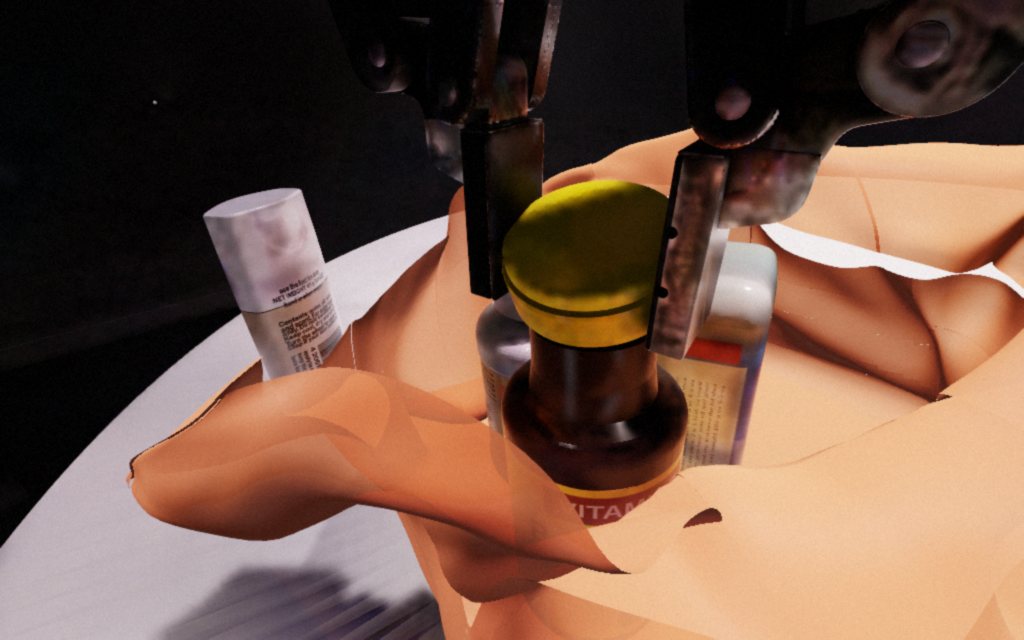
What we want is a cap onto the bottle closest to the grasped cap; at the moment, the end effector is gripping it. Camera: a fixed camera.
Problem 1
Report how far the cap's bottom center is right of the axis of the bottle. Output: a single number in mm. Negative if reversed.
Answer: 0.5
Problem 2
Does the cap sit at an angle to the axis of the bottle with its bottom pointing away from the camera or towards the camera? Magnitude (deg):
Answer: 20° away
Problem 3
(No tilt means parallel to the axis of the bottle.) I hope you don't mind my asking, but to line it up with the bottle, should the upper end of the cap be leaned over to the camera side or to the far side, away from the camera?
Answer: Far side
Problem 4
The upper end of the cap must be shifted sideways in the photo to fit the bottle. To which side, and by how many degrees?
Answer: Right, 6°
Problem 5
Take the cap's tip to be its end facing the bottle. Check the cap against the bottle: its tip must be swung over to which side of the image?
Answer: Left
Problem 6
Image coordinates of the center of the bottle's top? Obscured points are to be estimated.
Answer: [593, 316]
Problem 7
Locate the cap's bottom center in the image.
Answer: [595, 279]
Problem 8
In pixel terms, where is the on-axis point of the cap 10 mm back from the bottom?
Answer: [591, 246]
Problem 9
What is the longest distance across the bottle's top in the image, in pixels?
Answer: 132
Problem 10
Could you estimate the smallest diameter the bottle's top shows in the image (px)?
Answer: 63
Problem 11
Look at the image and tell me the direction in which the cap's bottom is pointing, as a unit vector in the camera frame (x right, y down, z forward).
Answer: [0.22, 0.64, 0.73]
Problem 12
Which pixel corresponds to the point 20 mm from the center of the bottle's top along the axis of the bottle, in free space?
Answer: [594, 238]
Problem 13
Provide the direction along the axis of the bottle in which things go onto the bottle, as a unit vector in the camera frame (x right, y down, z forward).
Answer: [0.07, 0.87, 0.49]
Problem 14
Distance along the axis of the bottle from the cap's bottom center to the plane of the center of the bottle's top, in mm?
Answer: 9.9 mm
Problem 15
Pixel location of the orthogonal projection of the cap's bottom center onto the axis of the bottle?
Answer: [593, 279]
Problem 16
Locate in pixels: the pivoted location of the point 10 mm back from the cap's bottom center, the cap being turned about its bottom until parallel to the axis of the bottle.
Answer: [596, 238]
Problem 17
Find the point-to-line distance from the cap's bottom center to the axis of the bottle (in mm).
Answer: 0.5
